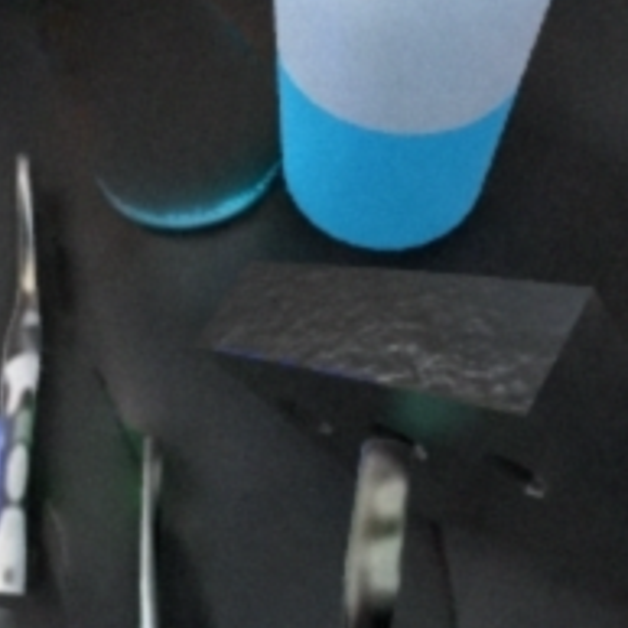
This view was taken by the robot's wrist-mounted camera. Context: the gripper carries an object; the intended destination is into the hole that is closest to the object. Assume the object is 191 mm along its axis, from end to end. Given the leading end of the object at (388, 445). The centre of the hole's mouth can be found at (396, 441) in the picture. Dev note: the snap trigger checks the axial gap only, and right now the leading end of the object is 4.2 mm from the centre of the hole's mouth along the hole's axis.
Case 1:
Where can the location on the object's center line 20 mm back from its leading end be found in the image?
(376, 533)

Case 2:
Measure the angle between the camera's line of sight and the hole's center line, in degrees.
76

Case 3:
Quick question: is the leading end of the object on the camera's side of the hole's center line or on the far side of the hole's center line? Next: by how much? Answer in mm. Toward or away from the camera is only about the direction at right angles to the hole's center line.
Unclear from this view: probably between 14 mm to the camera's side and 0 mm. A closer look or another angle would help.

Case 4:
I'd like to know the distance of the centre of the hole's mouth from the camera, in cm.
20.2 cm

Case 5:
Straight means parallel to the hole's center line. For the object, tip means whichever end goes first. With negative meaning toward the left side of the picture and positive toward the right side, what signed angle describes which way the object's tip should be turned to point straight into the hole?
+22°

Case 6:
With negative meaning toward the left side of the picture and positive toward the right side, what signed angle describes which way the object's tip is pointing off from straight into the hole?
-22°

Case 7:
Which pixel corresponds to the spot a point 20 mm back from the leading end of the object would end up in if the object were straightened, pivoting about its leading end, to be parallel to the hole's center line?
(343, 523)

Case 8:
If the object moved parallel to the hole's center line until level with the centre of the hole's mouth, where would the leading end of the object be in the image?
(397, 429)

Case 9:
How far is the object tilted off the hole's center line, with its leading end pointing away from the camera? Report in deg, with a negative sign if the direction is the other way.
4

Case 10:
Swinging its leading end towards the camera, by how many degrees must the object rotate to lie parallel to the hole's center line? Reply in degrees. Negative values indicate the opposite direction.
4

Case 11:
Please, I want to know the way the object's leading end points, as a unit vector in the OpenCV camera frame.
[0.13, -0.97, 0.19]

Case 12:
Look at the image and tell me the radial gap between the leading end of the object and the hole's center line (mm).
10
